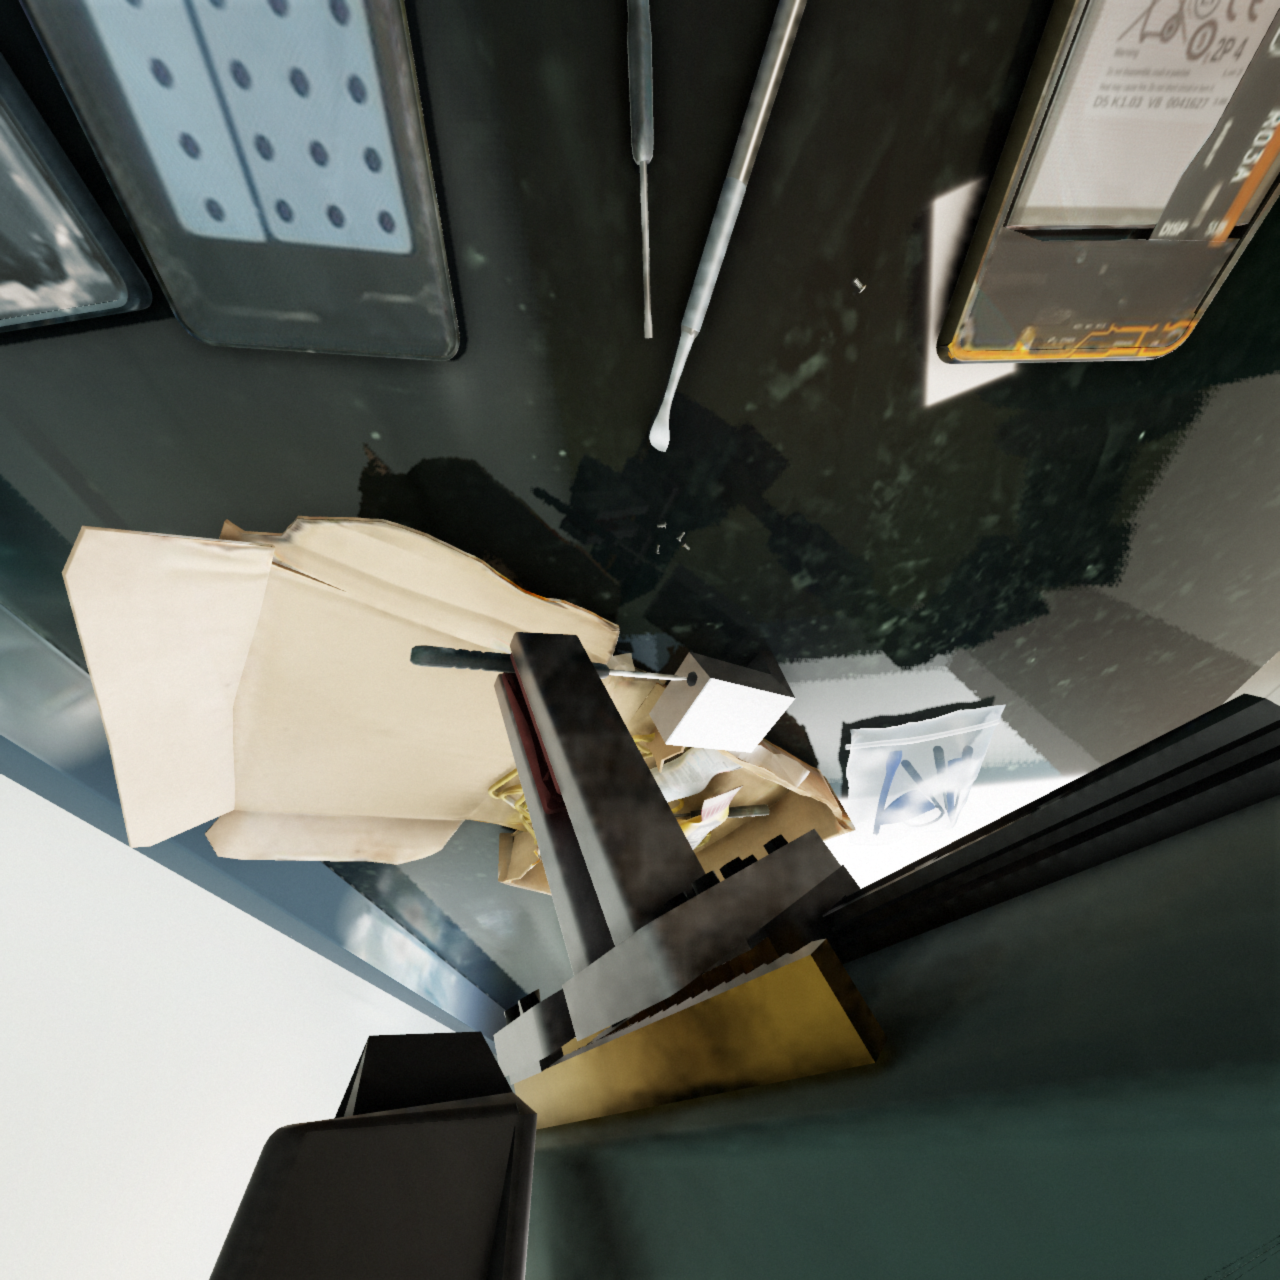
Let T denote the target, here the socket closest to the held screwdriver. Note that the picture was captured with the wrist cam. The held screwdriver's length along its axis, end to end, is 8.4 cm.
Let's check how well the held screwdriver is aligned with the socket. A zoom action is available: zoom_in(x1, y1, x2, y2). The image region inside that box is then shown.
zoom_in(610, 610, 730, 730)
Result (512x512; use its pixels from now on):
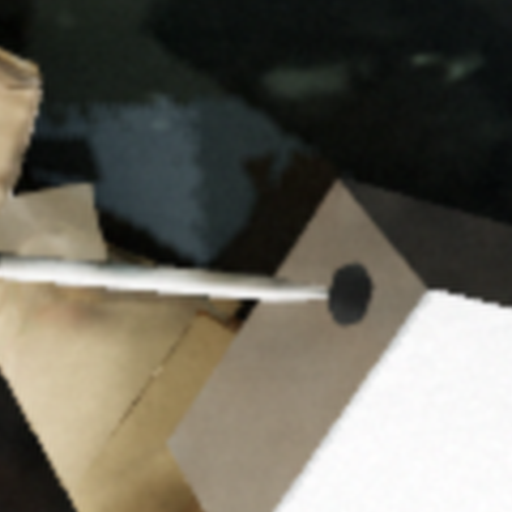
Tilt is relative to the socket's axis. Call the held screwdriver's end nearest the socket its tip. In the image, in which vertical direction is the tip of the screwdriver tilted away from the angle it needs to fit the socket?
Up
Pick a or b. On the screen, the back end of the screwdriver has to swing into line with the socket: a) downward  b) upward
b
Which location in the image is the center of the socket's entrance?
[349, 294]
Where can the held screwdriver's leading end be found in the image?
[324, 293]
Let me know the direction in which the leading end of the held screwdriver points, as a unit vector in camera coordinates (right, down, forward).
[0.82, 0.12, 0.56]
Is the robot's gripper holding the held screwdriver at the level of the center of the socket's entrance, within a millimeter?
No
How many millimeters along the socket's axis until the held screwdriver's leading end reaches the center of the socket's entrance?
3.1 mm
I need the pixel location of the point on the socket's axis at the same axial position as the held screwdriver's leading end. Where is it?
[322, 288]
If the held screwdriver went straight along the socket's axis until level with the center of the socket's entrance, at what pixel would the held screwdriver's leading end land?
[351, 299]
